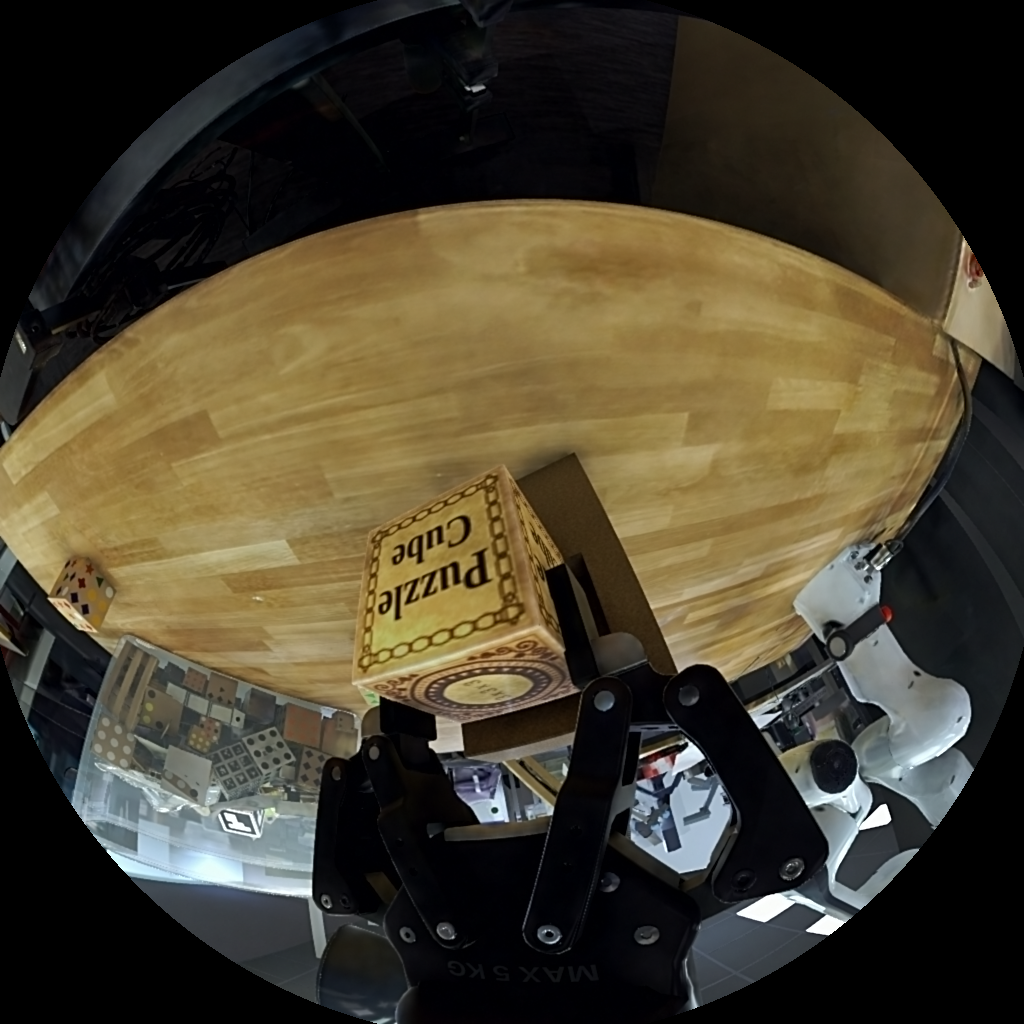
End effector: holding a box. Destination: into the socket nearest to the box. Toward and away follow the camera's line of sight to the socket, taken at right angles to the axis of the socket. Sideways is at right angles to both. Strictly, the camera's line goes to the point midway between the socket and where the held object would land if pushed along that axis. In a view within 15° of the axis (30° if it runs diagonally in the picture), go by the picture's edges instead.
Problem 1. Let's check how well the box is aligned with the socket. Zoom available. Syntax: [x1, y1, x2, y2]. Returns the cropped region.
[410, 510, 710, 810]
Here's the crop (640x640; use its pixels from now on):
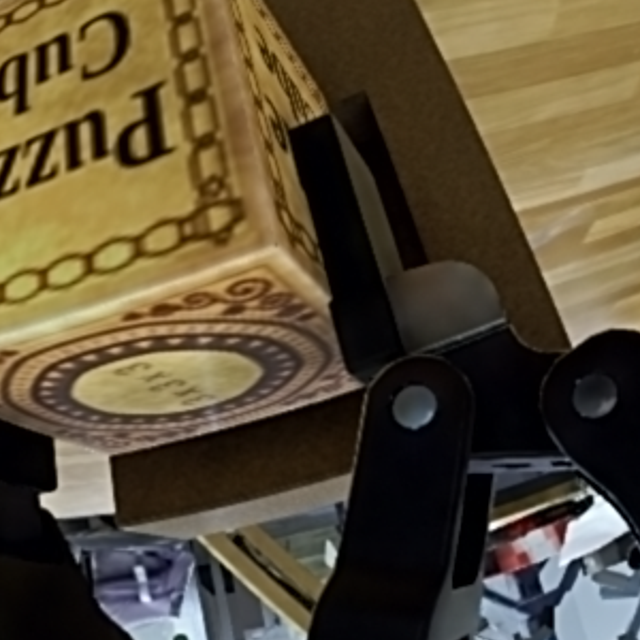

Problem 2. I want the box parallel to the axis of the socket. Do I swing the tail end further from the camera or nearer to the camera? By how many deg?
1 degree further

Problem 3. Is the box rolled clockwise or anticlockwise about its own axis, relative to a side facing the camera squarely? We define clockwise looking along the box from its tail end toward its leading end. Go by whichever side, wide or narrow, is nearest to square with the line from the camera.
clockwise

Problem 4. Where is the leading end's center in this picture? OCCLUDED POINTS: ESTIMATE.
(221, 274)

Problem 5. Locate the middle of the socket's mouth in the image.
(269, 263)

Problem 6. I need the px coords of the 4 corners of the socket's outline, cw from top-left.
(128, 190), (365, 89), (459, 351), (158, 447)

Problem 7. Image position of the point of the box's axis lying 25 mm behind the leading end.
(157, 221)

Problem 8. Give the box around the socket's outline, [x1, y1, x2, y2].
[128, 89, 459, 447]

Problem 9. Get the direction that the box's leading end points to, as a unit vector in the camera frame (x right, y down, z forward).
[0.43, 0.61, 0.67]

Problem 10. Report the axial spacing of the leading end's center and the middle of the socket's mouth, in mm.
11

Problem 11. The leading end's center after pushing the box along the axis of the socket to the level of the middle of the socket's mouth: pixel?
(245, 292)
